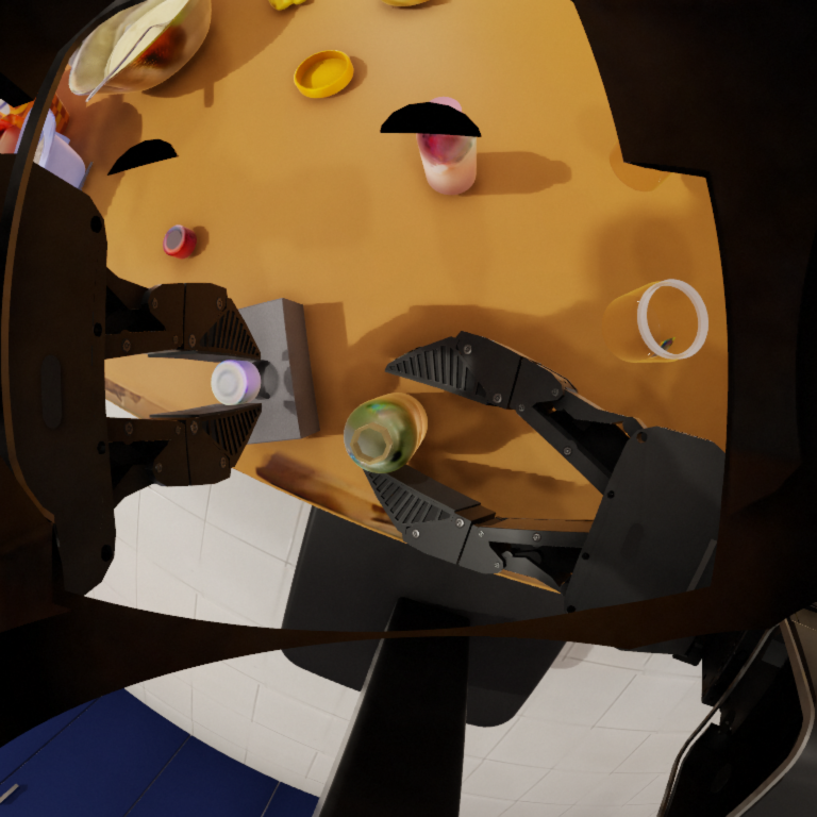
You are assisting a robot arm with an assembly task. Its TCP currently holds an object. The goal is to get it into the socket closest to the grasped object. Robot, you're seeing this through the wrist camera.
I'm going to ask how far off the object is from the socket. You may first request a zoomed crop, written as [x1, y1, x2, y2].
[200, 340, 310, 450]
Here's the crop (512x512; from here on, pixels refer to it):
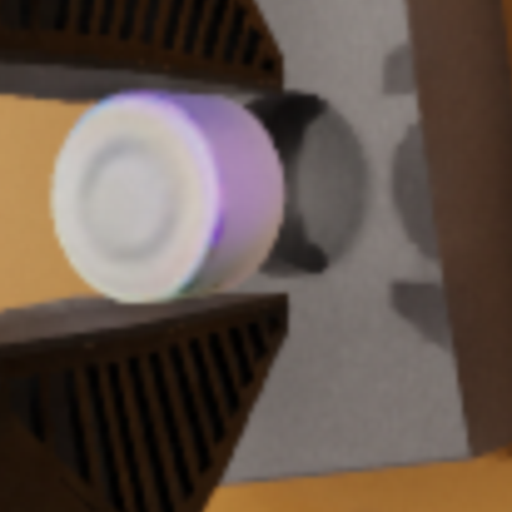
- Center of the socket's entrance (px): [286, 184]
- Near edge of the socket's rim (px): [368, 178]
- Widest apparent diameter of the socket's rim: 188 px
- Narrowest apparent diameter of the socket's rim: 160 px
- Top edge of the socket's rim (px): [280, 90]
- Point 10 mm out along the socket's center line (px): [247, 188]
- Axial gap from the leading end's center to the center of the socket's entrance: 25.1 mm
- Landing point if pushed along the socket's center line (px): [305, 185]
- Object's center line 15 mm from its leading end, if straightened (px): [130, 200]
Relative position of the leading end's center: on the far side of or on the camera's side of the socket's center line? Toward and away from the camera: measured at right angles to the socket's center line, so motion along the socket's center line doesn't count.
Camera's side
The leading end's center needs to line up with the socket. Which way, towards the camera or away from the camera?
Away
